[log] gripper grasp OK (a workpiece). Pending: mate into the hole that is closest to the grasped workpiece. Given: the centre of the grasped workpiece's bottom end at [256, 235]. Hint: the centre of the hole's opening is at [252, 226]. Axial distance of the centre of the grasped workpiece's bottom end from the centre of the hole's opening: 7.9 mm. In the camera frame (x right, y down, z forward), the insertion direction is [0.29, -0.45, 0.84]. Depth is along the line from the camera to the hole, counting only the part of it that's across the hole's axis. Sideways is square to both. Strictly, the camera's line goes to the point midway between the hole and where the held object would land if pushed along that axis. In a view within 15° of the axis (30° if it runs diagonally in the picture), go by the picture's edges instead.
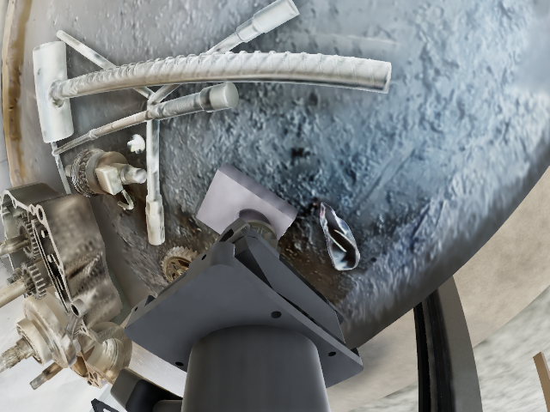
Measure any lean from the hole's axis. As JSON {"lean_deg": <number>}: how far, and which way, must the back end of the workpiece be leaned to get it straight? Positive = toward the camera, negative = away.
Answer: {"lean_deg": 4}
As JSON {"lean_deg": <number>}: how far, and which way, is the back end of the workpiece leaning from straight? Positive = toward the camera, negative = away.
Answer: {"lean_deg": -4}
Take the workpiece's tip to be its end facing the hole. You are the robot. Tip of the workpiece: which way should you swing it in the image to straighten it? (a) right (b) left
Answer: a
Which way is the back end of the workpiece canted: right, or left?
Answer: It's canted right.
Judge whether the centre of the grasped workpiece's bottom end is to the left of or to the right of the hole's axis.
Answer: Right
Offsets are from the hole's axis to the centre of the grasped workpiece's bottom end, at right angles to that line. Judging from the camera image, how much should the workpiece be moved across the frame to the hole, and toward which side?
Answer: 6.6 mm toward the left
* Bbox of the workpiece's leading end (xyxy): [237, 219, 277, 249]
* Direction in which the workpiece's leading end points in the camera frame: [0.17, -0.59, 0.79]
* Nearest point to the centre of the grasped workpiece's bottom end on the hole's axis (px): [248, 232]
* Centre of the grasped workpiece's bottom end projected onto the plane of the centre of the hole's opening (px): [260, 229]
